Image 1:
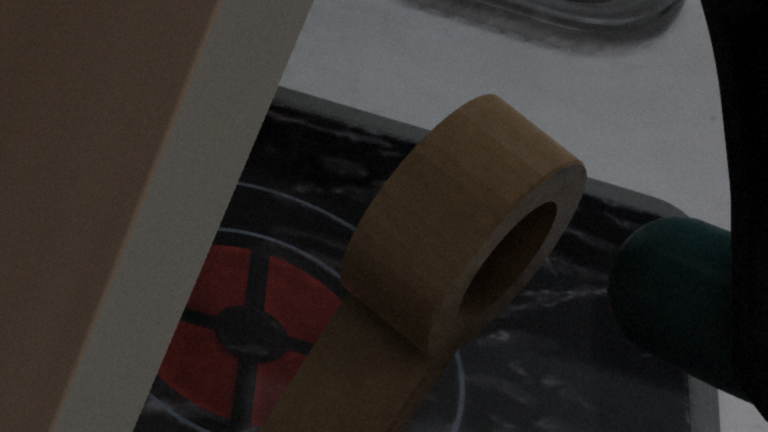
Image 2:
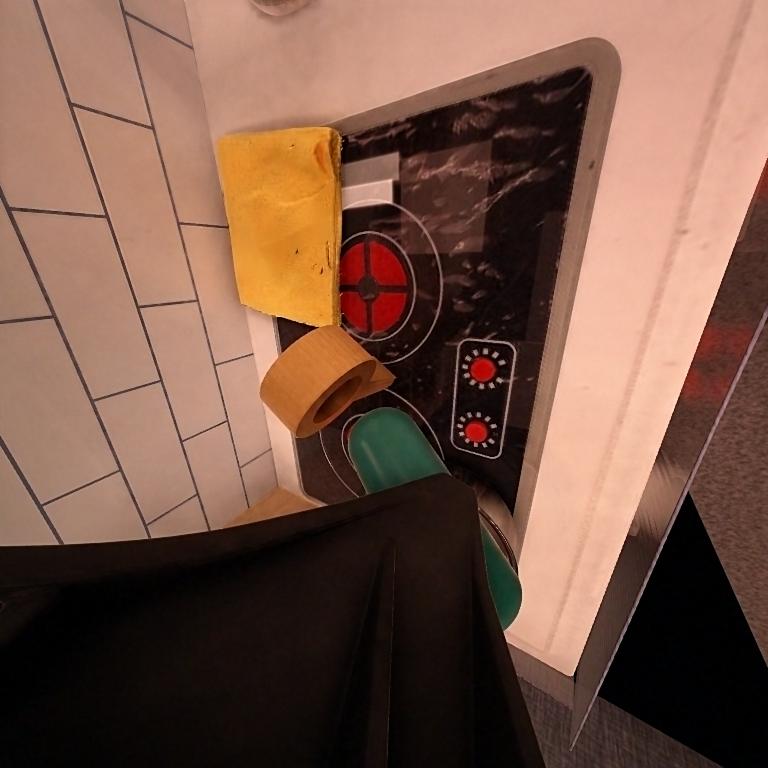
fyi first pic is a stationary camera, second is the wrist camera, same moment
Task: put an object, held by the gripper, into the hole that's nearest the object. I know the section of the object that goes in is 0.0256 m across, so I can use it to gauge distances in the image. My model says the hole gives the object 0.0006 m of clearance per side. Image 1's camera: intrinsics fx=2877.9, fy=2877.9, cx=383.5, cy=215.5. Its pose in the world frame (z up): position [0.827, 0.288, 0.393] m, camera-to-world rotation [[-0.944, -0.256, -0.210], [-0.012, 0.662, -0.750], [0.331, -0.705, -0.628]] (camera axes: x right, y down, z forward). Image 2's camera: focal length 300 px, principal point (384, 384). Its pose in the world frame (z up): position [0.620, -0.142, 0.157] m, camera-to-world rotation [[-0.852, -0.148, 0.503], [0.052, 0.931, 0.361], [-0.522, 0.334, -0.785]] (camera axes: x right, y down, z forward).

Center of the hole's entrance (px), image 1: (508, 261)
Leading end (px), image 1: (620, 263)
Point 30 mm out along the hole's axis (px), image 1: (637, 365)
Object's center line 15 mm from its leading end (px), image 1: (692, 294)
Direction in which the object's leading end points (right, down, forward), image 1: [-0.81, -0.35, 0.47]
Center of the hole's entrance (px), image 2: (338, 399)
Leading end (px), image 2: (368, 416)
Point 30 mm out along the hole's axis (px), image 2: (391, 452)
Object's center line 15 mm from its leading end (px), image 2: (389, 451)
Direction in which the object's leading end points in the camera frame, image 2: [-0.51, -0.75, 0.42]
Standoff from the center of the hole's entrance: 15.1 mm
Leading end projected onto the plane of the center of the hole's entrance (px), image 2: (339, 387)
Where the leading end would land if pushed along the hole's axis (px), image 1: (555, 212)
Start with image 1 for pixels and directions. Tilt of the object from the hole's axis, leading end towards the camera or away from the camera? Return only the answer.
Away
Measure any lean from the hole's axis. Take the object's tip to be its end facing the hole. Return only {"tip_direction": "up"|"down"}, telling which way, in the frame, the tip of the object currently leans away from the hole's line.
{"tip_direction": "down"}
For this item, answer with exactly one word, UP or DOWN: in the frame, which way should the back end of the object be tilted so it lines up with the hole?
DOWN
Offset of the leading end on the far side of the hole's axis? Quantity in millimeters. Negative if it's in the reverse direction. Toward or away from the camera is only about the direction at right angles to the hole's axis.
+4.6
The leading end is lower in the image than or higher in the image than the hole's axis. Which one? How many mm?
12.2 mm higher
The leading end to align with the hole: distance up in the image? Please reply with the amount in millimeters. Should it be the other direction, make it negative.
-12.2
